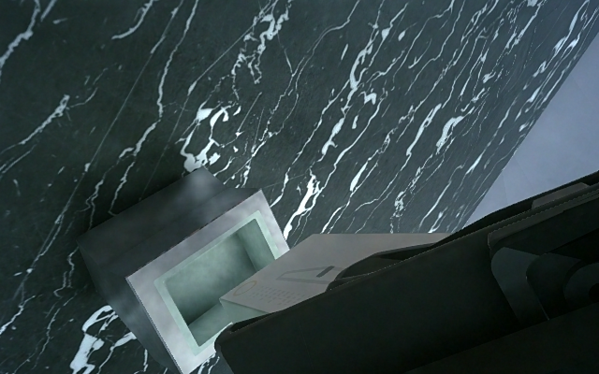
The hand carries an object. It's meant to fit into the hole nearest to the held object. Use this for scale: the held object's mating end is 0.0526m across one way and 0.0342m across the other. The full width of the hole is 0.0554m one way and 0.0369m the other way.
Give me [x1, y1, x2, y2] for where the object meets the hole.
[90, 64, 400, 374]
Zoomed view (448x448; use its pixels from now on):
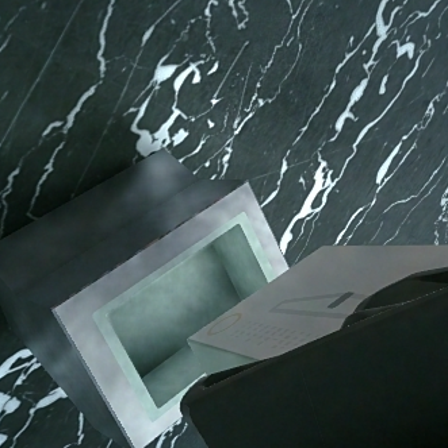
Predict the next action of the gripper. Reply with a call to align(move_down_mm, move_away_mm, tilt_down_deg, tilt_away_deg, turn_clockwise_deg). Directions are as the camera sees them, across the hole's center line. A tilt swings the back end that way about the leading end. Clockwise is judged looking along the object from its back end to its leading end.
align(-0.5, -10.4, 1, 10, 0)
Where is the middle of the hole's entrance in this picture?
(199, 313)
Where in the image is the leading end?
(283, 337)
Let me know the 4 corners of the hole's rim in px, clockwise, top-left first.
(104, 314), (239, 222), (282, 312), (158, 409)
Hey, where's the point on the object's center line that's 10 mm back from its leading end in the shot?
(297, 340)
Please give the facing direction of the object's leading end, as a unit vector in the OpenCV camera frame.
[-0.44, 0.07, 0.90]
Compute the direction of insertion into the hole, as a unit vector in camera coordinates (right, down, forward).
[-0.58, 0.00, 0.81]
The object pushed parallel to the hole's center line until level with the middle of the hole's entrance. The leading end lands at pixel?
(225, 321)
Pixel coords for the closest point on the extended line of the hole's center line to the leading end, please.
(256, 328)
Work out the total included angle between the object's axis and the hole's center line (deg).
10°
